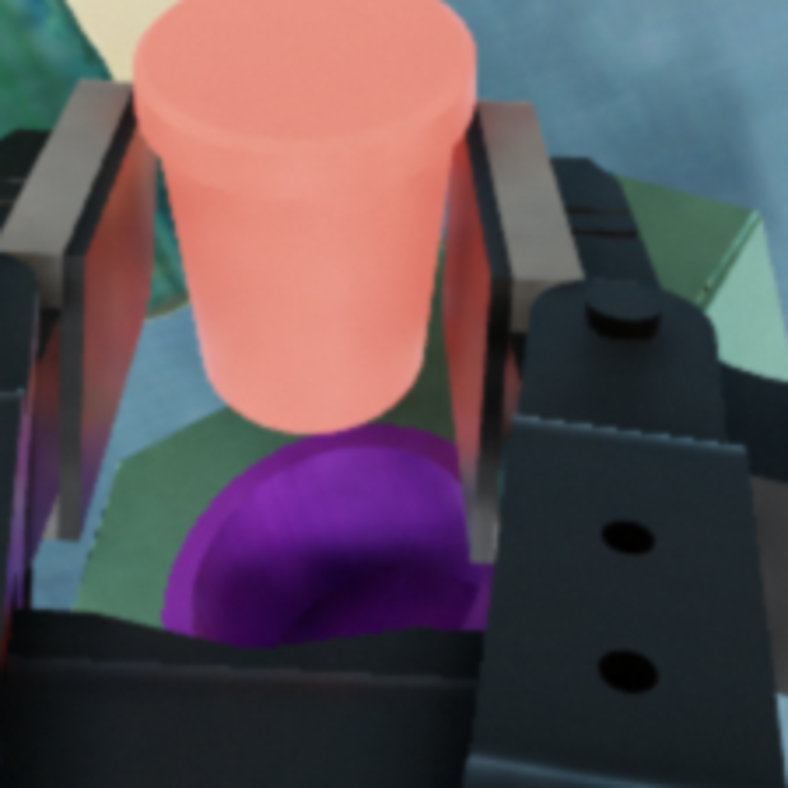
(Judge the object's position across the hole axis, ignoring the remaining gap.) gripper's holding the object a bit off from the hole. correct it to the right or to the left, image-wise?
to the left

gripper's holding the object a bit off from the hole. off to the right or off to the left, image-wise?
to the right

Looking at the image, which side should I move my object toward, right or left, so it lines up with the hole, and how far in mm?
Left, 5.0 mm

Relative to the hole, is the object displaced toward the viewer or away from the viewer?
Away from the viewer

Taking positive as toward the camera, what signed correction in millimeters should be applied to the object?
+10.7 mm

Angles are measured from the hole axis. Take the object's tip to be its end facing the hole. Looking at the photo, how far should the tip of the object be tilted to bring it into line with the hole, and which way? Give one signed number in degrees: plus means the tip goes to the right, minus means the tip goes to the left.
14°

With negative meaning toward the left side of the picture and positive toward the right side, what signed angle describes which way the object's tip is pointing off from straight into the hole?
-14°
